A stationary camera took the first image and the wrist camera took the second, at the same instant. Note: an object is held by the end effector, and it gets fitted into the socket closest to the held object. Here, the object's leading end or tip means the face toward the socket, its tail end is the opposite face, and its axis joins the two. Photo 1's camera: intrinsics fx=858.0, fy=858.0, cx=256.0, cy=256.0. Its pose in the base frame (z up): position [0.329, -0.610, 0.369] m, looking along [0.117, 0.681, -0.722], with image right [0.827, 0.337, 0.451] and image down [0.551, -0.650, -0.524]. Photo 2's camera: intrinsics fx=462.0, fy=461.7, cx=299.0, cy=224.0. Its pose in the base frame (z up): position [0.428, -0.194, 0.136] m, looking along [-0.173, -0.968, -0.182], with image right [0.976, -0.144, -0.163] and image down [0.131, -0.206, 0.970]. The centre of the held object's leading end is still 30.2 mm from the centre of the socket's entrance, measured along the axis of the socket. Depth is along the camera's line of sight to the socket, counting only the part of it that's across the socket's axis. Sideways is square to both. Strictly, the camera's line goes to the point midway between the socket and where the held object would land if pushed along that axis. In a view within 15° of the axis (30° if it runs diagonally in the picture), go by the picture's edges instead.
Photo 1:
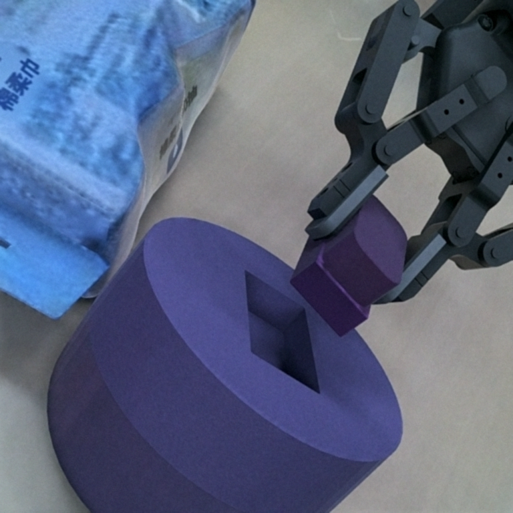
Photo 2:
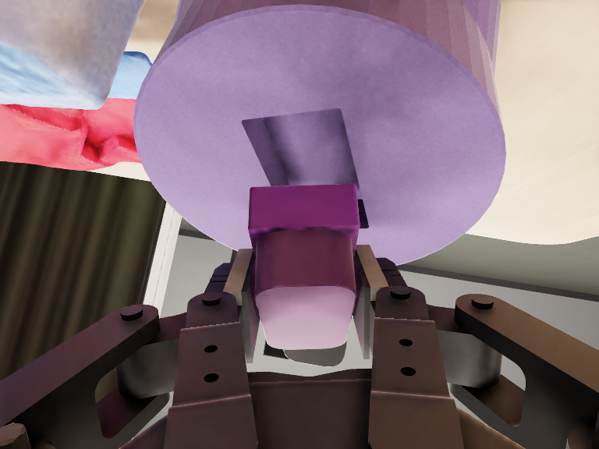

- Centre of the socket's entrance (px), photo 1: [280, 328]
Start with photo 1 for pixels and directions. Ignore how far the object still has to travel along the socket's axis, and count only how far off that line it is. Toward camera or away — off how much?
3.9 mm away from the camera.
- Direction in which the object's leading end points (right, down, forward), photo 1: [-0.71, 0.57, 0.42]
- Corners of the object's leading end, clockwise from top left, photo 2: [249, 185], [356, 182], [342, 272], [265, 274]
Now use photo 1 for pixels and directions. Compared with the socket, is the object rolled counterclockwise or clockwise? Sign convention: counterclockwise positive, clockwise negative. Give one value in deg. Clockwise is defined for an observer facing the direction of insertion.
-14
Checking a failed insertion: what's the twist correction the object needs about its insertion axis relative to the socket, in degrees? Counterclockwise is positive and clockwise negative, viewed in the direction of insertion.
14°
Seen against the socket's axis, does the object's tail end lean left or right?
Right
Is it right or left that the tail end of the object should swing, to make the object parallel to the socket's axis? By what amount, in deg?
Left, 10°
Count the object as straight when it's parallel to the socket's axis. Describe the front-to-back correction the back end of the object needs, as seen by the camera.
Leaning away from the camera
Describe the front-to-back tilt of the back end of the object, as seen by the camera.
Leaning toward the camera
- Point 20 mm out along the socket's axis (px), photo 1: [308, 296]
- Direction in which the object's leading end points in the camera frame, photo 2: [-0.02, -0.86, 0.51]
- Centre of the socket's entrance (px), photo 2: [311, 180]
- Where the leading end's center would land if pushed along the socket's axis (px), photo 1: [282, 325]
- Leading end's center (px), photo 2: [303, 236]
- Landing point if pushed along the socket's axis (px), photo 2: [313, 173]
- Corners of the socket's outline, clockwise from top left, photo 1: [244, 269], [304, 307], [320, 394], [250, 352]
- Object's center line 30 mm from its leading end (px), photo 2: [306, 317]
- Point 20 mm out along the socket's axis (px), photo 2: [305, 219]
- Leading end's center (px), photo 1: [325, 277]
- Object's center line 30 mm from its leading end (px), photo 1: [379, 237]
